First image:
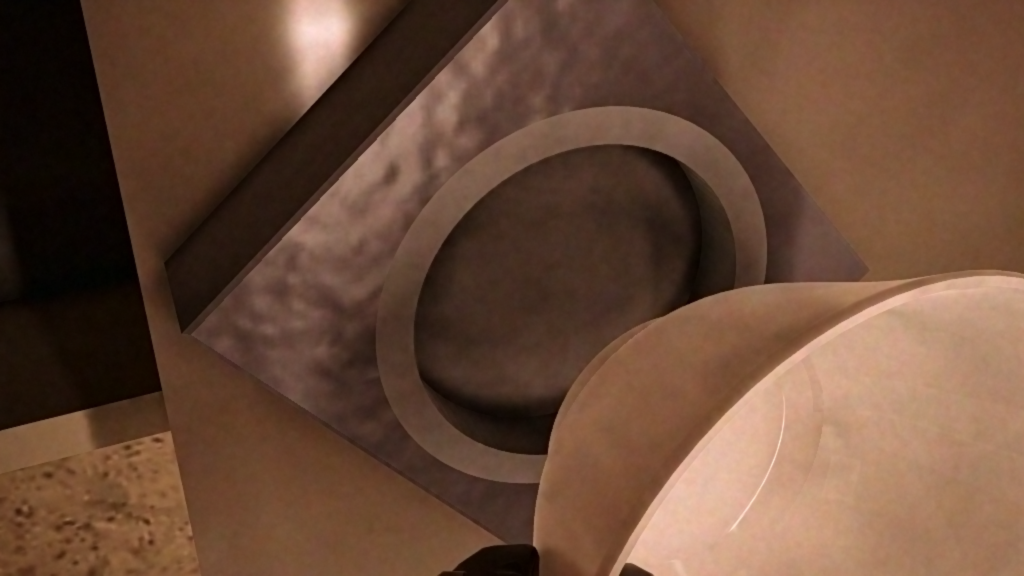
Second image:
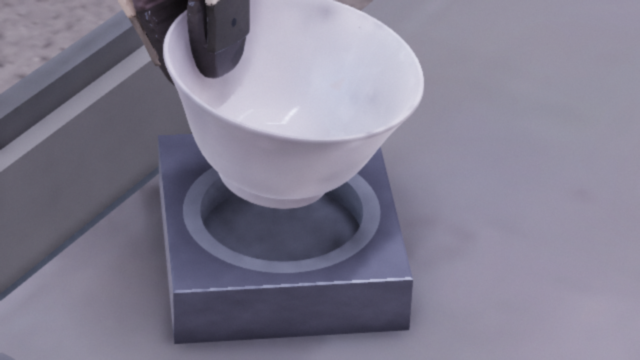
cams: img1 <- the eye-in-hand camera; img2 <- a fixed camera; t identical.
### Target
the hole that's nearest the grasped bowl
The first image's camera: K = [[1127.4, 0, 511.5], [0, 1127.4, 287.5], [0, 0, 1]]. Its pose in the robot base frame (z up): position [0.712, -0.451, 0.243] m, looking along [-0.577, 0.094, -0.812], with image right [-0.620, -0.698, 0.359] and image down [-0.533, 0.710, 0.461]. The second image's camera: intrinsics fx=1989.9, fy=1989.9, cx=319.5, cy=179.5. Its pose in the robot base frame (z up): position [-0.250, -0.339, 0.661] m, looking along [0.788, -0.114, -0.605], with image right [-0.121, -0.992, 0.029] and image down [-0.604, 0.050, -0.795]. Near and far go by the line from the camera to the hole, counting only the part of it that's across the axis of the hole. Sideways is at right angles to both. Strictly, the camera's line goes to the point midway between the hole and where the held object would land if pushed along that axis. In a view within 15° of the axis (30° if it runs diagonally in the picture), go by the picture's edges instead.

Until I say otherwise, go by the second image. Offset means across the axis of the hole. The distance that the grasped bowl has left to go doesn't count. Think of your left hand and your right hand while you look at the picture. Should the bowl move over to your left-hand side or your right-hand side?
It should move over to the right-hand side.
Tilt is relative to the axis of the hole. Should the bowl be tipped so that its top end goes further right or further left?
left
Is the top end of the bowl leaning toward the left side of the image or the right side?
Right side
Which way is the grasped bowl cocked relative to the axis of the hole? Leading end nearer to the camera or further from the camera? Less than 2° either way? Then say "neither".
neither
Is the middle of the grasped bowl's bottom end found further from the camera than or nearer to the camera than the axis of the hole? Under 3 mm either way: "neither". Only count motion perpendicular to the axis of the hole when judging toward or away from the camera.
Nearer
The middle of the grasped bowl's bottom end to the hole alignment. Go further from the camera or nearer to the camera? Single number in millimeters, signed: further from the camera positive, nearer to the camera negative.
13.1
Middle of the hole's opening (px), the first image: (582, 309)
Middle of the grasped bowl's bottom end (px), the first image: (657, 429)
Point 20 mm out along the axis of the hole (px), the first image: (619, 352)
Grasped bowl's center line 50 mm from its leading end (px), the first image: (809, 556)
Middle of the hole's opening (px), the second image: (281, 209)
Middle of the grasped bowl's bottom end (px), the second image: (273, 173)
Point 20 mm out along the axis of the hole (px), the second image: (282, 178)
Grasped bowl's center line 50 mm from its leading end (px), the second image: (289, 91)
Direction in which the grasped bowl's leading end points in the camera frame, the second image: [-0.16, 0.79, 0.59]
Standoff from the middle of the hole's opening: 32.7 mm
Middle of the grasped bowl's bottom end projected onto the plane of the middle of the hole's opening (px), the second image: (272, 225)
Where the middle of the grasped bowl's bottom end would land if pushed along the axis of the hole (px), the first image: (595, 353)
